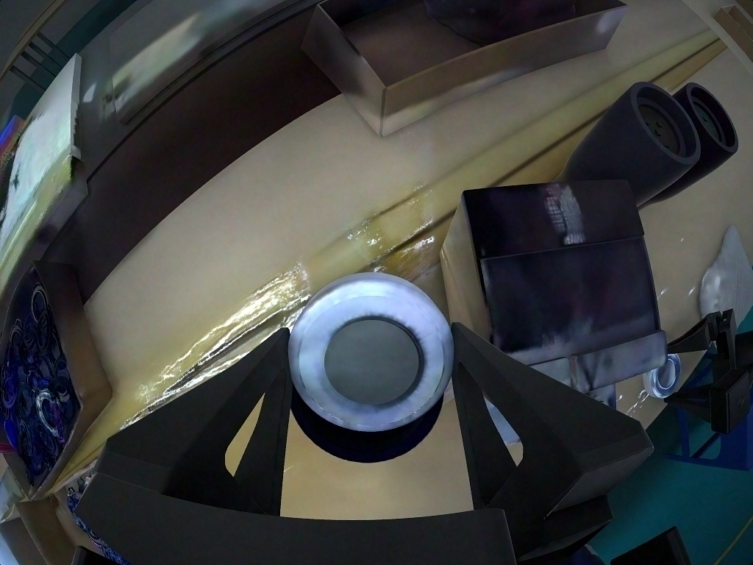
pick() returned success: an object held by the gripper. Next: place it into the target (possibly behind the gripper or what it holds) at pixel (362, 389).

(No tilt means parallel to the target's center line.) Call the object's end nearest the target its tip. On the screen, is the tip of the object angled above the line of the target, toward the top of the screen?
Yes
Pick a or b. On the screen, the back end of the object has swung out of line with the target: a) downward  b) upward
a
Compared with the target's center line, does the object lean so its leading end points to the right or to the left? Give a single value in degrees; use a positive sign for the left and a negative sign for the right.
7
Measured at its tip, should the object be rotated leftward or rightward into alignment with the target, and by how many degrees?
Rightward, 7°
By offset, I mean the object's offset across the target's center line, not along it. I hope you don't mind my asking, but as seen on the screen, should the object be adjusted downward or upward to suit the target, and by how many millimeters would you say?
Downward, 20.0 mm
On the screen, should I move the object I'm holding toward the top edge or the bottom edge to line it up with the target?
bottom
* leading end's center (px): [370, 349]
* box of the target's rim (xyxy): [298, 322, 430, 452]
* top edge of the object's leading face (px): [371, 272]
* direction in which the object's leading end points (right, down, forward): [-0.03, -0.19, 0.98]
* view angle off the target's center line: 13°
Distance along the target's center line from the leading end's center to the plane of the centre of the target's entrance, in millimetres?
Hard to tell when looking along the axis: about 9 to 25 mm. A look from the side would help.
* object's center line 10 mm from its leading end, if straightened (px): [367, 350]
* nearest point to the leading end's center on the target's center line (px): [355, 399]
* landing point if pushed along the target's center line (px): [376, 346]
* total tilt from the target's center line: 21°
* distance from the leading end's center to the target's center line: 21.0 mm
